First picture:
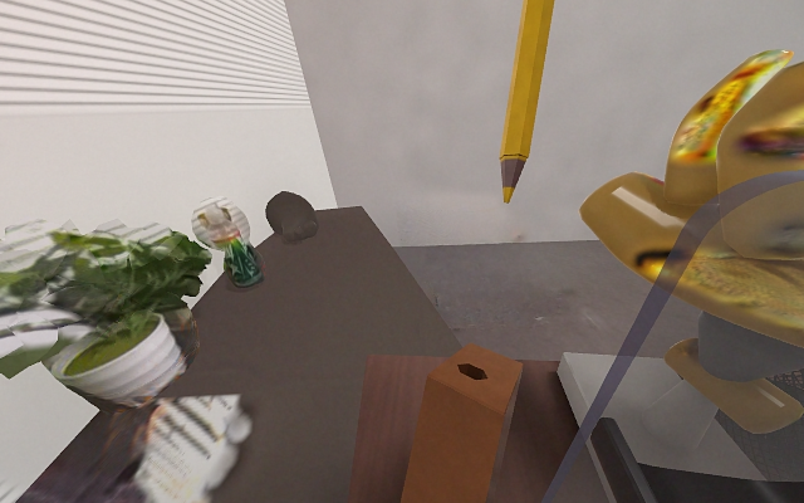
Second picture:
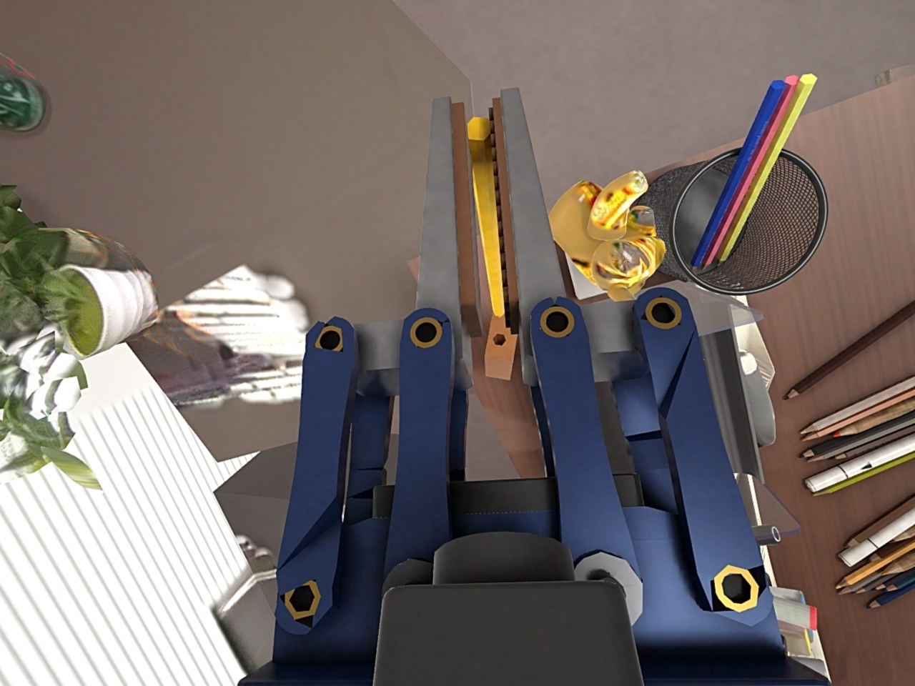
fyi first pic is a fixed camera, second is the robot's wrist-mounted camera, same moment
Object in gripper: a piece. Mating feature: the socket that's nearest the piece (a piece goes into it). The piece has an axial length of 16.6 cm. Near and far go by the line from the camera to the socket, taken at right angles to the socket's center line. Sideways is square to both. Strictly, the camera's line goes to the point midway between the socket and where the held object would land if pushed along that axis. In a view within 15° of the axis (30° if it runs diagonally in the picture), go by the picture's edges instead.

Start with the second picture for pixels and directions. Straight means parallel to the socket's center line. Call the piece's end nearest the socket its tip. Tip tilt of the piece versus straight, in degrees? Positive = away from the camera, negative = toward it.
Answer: +6°

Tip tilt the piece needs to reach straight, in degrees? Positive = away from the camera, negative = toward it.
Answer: -6°

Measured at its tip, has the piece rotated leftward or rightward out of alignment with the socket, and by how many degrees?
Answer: Rightward, 3°

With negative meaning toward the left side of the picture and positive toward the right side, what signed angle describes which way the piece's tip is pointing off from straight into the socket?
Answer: +3°

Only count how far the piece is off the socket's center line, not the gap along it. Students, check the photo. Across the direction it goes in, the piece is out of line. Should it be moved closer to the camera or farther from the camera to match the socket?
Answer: Farther
